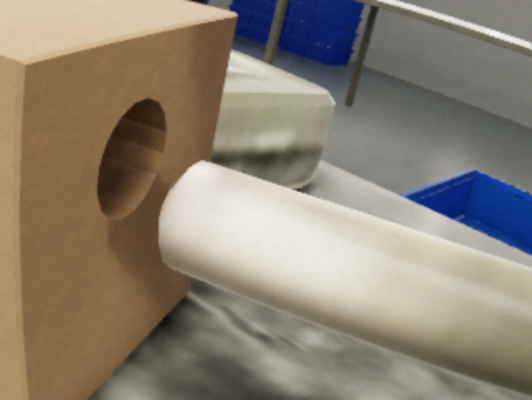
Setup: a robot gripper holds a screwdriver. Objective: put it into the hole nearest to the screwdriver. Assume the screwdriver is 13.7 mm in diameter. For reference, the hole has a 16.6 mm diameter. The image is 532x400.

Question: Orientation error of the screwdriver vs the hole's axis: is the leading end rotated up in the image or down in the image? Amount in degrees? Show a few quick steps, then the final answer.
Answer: Leading end at (176, 209)
30 mm back along its center line: (407, 292)
If it were straight, that would be at (407, 293)
The difference has a component of 1.8 px up in the image
At about 8.74 px/mm, that's 1.8 / 8.74 = 0.2 mm
Its back end leans asin(0.2 / 30) = 0° that way
Answer: 0°

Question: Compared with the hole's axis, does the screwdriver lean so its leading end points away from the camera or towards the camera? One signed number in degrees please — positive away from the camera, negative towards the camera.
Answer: 4

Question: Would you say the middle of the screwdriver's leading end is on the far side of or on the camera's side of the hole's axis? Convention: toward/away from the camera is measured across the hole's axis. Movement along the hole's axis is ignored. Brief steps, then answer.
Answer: Leading end at (176, 209), hole at (134, 160)
Gap along the axis ≈ 8.4 mm
Pushed straight in, it lands at (120, 187)
Its miss has a component of 3.3 px towards the camera
Scale that way ≈ 3.46 px/mm
Offset = 3.3 / 3.46 = 1.0 mm
Answer: camera's side

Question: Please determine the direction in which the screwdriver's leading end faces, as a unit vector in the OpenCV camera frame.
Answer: [-0.92, -0.30, 0.24]

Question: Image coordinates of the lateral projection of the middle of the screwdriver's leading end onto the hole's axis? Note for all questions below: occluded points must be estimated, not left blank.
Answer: (189, 180)
